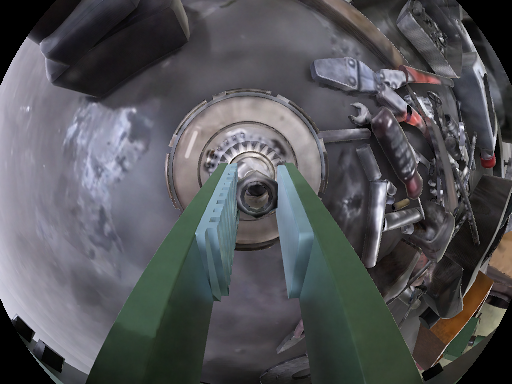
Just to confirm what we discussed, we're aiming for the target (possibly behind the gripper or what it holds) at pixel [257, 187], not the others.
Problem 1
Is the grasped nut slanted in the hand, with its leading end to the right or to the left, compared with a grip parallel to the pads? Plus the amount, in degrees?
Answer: 0°
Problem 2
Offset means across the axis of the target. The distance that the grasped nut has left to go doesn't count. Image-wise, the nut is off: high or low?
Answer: Low
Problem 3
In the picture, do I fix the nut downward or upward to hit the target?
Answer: Fix it upward in the picture.
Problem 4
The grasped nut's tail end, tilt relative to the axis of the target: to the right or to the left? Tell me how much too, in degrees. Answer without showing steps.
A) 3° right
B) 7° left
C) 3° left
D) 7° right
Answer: B
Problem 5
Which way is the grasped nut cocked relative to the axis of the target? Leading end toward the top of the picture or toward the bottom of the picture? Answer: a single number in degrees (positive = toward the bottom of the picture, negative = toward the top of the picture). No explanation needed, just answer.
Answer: 0
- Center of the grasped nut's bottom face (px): (256, 192)
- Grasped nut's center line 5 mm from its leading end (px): (256, 194)
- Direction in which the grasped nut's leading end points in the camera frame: [0.01, -0.21, 0.98]
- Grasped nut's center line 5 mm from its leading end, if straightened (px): (257, 194)
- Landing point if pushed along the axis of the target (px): (256, 191)
